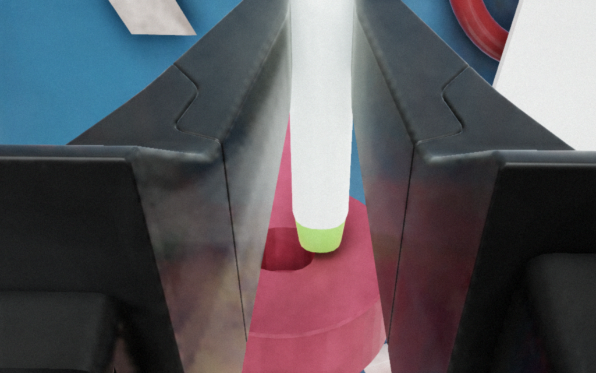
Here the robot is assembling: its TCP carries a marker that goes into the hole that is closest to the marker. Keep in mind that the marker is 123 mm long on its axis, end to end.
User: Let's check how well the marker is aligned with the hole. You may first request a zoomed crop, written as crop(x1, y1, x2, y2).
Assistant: crop(210, 83, 500, 373)
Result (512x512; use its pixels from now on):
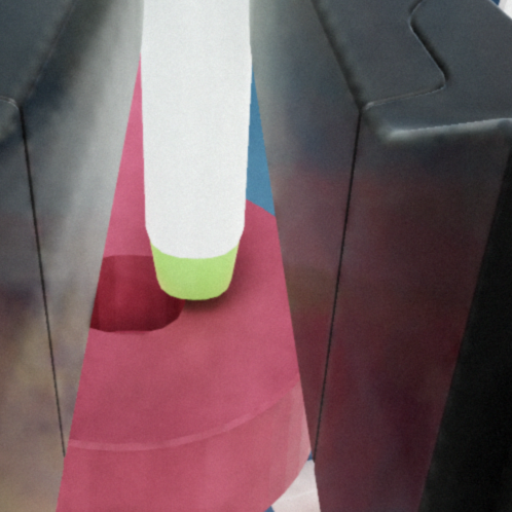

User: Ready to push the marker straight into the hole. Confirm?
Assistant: No. Swing the marker's back end 9° away from the camera, pivoting on its leading end. Move the marker 8 mm left. Then guide it straight in.

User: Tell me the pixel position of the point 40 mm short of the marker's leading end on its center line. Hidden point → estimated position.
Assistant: [196, 21]

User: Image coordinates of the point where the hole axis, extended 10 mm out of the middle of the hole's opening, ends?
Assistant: [125, 231]

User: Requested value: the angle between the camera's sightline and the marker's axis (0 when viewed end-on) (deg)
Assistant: 39°

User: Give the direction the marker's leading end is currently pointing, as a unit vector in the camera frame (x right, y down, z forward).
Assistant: [0.02, 0.69, 0.72]

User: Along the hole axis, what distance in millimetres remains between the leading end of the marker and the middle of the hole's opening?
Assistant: 3 mm

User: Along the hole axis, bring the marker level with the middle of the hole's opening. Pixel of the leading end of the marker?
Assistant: [194, 293]
